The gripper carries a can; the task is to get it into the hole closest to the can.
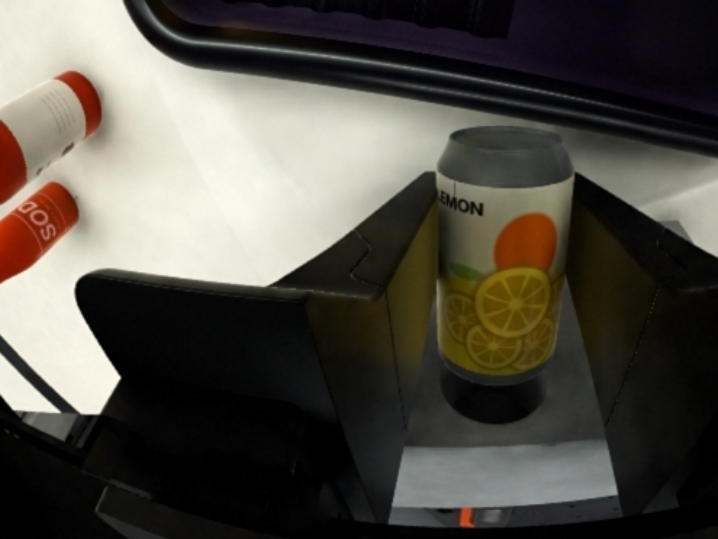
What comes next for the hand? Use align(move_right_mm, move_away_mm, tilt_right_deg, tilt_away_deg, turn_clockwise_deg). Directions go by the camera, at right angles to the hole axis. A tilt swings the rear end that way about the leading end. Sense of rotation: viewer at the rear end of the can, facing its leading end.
align(0.4, 1.8, 2, -12, 0)
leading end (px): (496, 350)
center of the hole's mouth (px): (494, 378)
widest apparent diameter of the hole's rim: 109 px
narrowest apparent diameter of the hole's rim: 85 px
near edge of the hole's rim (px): (488, 424)

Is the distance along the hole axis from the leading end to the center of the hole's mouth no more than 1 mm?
no
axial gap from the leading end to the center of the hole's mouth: 14.5 mm
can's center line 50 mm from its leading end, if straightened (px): (513, 169)
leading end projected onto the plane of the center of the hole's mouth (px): (492, 384)
